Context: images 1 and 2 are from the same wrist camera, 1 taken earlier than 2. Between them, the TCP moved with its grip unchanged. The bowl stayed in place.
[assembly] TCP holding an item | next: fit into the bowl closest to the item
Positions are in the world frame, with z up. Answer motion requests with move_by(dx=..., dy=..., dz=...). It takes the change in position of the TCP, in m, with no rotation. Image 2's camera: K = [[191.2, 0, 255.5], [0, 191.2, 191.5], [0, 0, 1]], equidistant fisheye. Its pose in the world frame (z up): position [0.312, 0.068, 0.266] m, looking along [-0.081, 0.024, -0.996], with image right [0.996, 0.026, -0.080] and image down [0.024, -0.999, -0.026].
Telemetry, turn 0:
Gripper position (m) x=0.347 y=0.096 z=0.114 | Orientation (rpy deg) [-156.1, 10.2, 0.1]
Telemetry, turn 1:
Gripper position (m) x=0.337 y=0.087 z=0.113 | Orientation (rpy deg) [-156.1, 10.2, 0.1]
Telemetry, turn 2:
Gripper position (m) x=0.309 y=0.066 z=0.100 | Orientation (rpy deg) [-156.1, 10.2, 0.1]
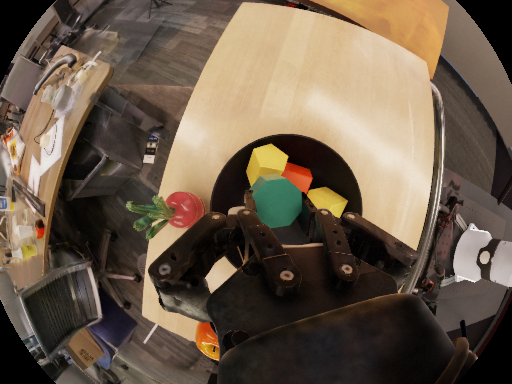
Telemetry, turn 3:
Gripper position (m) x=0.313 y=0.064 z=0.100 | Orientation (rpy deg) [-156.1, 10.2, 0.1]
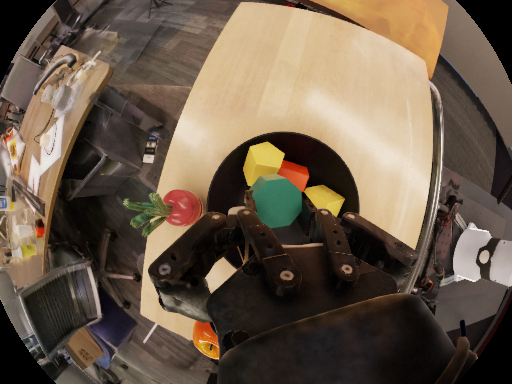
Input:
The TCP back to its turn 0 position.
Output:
move_by(dx=0.034, dy=0.032, dz=0.014)

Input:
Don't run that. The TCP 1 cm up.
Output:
move_by(dx=0.000, dy=0.000, dz=0.010)

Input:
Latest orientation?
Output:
[-156.1, 10.2, 0.1]
